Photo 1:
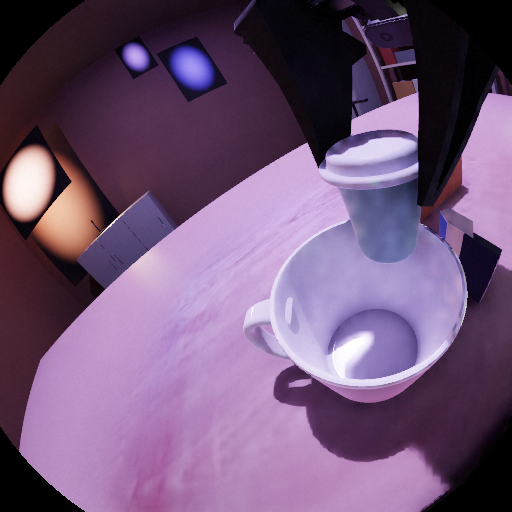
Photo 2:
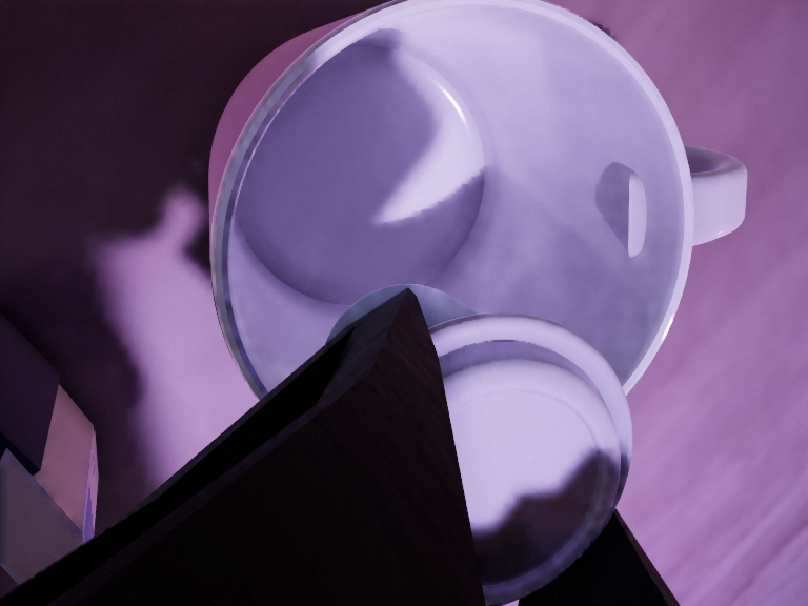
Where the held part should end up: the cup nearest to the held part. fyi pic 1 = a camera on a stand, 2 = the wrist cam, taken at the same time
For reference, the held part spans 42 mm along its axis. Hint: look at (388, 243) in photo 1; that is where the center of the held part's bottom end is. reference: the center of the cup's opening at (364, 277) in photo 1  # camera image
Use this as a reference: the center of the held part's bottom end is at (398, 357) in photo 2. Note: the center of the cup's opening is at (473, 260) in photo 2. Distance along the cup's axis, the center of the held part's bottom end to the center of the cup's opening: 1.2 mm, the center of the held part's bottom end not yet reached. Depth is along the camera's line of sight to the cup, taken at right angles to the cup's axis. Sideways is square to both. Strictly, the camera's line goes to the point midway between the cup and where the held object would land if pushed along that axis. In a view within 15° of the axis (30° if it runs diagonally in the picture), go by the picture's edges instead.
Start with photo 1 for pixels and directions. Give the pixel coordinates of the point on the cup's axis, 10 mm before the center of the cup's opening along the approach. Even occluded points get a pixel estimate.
(361, 258)

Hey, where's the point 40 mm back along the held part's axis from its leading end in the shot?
(371, 146)

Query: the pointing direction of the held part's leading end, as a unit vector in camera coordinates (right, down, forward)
[0.45, 0.70, 0.55]

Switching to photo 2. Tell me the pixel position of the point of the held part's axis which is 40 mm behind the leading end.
(494, 486)

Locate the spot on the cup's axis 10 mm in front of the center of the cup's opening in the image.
(498, 278)

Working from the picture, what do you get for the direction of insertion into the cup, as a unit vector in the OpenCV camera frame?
[-0.28, -0.30, 0.91]

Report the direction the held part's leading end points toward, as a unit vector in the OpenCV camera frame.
[-0.28, -0.30, 0.91]

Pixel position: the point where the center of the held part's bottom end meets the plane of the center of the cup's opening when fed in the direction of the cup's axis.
(396, 354)

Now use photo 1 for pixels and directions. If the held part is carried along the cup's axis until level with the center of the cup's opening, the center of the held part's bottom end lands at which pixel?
(388, 245)

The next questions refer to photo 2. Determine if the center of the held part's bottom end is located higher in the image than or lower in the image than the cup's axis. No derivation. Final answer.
lower

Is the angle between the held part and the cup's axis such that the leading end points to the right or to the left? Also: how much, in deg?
0 degrees

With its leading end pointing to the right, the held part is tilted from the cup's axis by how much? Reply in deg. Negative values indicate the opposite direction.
0

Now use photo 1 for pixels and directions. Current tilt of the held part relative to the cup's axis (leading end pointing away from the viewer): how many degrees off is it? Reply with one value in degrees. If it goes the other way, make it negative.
0
